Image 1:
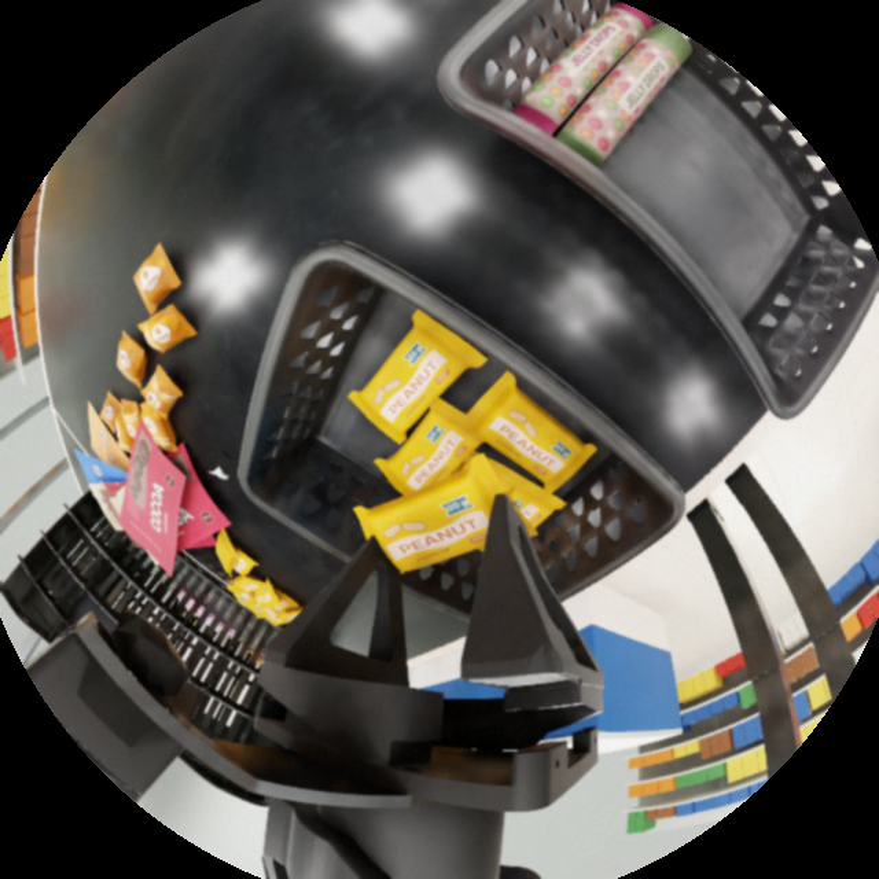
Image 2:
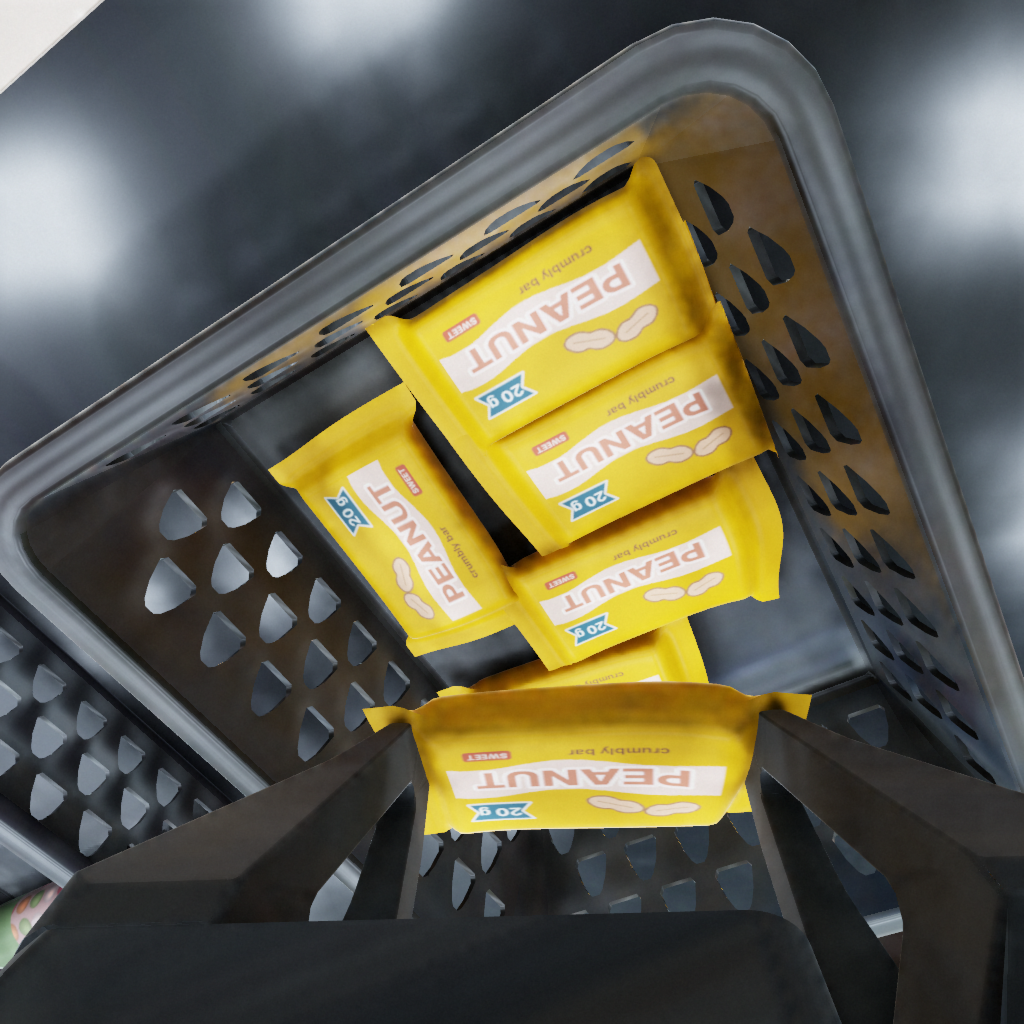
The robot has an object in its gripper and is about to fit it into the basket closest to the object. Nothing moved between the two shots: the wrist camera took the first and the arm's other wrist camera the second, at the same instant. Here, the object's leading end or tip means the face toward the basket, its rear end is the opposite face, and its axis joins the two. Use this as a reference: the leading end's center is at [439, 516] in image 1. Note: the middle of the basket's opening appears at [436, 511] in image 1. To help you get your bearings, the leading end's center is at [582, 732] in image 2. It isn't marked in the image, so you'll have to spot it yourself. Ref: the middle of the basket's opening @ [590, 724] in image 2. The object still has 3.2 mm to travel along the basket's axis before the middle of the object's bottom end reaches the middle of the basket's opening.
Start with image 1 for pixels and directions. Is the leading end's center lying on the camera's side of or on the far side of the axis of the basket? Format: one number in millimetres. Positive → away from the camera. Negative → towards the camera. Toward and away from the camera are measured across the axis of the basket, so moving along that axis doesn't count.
-0.4
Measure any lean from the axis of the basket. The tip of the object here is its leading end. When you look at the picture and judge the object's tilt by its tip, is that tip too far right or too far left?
The tip is too far right.
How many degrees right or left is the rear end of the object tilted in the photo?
4° left.
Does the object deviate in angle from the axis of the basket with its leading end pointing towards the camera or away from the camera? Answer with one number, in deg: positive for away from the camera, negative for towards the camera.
7
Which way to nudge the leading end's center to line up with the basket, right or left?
Left
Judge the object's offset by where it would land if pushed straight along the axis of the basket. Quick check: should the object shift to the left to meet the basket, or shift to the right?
It should shift to the left.
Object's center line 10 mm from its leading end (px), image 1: [433, 530]
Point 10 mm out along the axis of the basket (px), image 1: [431, 526]
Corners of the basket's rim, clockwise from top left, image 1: [316, 249], [681, 512], [496, 628], [243, 490]
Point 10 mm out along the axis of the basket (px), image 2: [593, 763]
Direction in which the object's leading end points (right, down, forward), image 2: [0.04, -0.61, 0.79]
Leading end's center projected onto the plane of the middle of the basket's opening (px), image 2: [581, 720]
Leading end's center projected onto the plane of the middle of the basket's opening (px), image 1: [440, 511]
